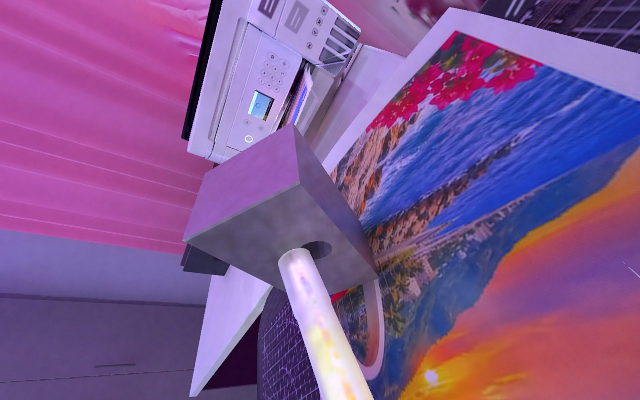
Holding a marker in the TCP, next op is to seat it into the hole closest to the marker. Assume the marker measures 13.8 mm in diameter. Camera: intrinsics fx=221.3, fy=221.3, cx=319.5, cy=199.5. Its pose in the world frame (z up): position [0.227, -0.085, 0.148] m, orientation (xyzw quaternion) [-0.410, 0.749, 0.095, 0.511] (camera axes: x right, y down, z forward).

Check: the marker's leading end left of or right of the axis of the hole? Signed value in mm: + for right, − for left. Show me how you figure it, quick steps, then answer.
Leading end at (293, 256), hole at (315, 250)
Gap along the axis ≈ 2.1 mm
Pushed straight in, it lands at (293, 252)
Its miss has a component of 22.3 px left
Scale that way ≈ 2.35 px/mm
Offset = 22.3 / 2.35 = 9.5 mm
=> -9.5
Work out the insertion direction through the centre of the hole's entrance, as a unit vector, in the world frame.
[1.00, 0.00, 0.00]
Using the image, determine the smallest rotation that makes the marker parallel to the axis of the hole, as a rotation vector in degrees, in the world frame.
[0, 11, -9]
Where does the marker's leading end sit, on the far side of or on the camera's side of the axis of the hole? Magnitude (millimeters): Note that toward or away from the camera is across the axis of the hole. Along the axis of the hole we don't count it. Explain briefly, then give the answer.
Leading end at (293, 256), hole at (315, 250)
Gap along the axis ≈ 2.1 mm
Pushed straight in, it lands at (293, 252)
Its miss has a component of 1.3 px towards the camera
Scale that way ≈ 1.24 px/mm
Offset = 1.3 / 1.24 = 1.0 mm
=> 1.0 mm to the camera's side
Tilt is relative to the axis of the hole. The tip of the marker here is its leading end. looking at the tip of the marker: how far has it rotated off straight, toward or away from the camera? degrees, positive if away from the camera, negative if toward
+2°
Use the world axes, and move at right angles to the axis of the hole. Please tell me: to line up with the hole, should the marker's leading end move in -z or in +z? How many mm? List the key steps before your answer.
Move right ≈ 9.5 mm, along [0.00, -0.53, -0.85]
Move away from the camera ≈ 1.1 mm, along [0.00, 0.85, -0.53]
z: 9.5 × -0.85 + 1.1 × -0.53 = -8.7 mm
=> 8.7 mm -z
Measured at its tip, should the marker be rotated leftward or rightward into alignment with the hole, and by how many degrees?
Rightward, 15°
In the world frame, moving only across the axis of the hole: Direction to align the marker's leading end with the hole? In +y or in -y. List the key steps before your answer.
Move right ≈ 9.5 mm, along [0.00, -0.53, -0.85]
Move away from the camera ≈ 1.1 mm, along [0.00, 0.85, -0.53]
y: 9.5 × -0.53 + 1.1 × 0.85 = -4.1 mm
=> -y
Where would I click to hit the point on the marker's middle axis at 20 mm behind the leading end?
(310, 301)
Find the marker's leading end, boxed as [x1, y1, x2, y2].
[277, 245, 308, 266]
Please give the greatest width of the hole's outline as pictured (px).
34
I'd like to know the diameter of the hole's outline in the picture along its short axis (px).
18
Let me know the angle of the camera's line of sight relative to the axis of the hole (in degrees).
59
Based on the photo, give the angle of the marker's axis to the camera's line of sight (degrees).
58
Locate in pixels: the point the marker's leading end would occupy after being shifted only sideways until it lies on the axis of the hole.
(315, 255)
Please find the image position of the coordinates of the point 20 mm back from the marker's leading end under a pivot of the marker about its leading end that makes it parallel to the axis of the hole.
(296, 306)
